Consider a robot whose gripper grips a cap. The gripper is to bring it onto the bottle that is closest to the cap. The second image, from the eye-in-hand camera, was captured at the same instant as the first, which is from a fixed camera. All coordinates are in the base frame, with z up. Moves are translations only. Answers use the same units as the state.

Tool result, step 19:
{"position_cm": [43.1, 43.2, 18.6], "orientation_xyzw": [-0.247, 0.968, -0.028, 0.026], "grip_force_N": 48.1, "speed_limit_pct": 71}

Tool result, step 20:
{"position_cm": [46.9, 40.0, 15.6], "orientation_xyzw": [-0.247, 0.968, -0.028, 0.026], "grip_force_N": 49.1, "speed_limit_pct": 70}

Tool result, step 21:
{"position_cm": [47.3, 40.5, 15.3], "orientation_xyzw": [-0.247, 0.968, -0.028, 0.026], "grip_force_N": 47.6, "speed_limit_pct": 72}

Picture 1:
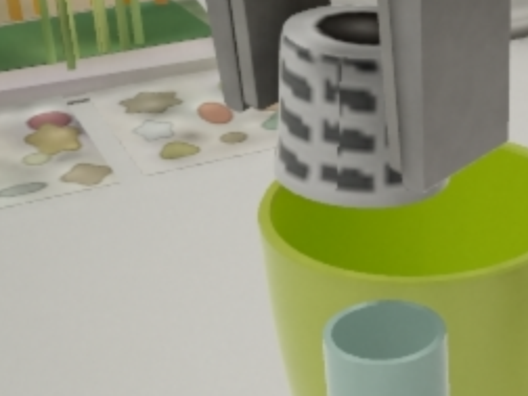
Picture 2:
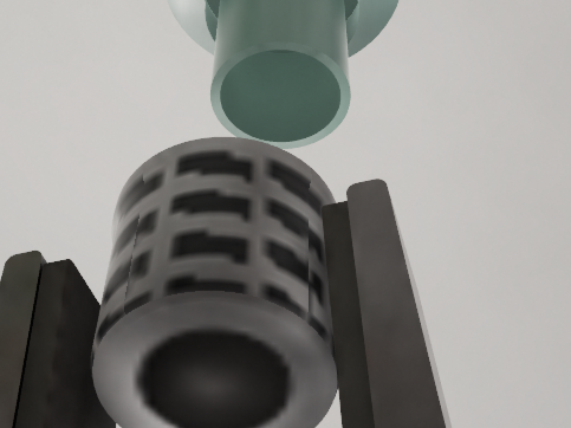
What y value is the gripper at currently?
40.5 cm
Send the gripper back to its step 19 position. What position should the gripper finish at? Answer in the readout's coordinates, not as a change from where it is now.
[43.1, 43.2, 18.6]
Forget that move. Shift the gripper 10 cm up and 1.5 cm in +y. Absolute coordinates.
[47.3, 42.0, 25.3]
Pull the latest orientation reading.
[-0.247, 0.968, -0.028, 0.026]
